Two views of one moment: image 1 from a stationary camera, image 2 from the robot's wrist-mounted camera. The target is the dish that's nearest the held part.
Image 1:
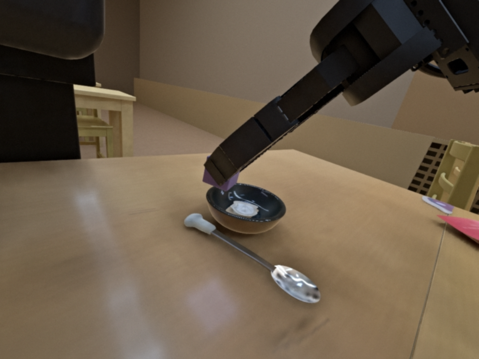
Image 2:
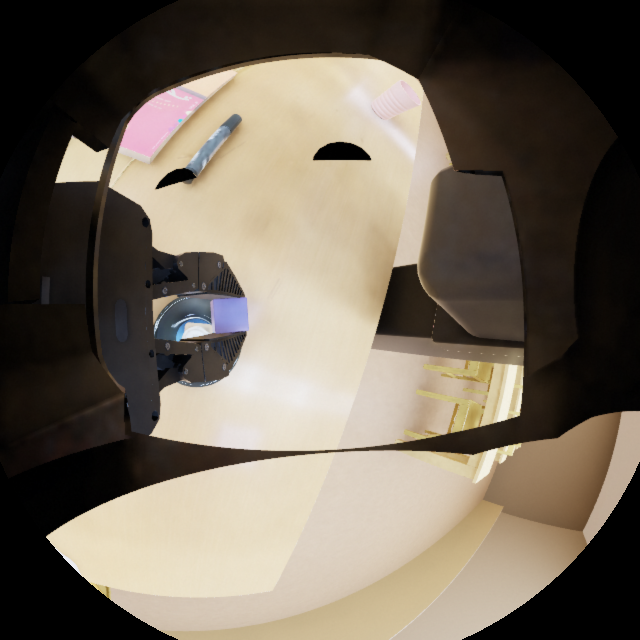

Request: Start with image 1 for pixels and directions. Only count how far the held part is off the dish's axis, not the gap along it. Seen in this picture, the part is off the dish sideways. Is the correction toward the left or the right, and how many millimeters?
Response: Toward the right, 32.9 mm
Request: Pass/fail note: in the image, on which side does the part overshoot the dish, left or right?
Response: Left
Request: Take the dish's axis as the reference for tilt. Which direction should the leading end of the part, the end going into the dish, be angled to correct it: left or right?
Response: right
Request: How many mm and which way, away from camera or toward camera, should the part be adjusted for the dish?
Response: 13.9 mm away from the camera.
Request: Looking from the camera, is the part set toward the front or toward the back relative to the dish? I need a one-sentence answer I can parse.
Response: It is set toward the front.
